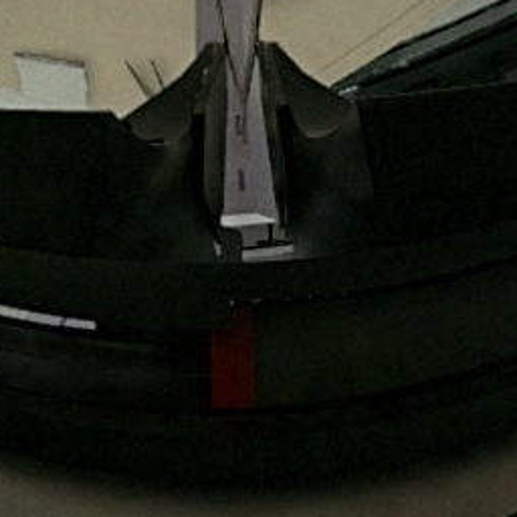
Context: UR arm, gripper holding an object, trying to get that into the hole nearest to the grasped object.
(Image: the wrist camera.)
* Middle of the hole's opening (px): (238, 125)
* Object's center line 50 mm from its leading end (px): (241, 70)
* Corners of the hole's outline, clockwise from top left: (234, 115), (240, 114), (241, 136), (235, 137)
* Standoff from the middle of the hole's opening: 1.4 mm
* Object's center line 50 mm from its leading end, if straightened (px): (200, 97)
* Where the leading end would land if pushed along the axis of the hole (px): (245, 140)

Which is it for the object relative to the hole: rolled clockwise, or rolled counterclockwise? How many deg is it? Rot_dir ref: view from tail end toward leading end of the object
Counterclockwise, 2 degrees

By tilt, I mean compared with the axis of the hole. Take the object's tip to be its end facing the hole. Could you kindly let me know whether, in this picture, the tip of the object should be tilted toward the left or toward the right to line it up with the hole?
The tip should be tilted toward the right.

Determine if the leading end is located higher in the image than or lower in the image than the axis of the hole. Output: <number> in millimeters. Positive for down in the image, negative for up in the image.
6.6

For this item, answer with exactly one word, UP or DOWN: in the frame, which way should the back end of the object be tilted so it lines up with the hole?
DOWN
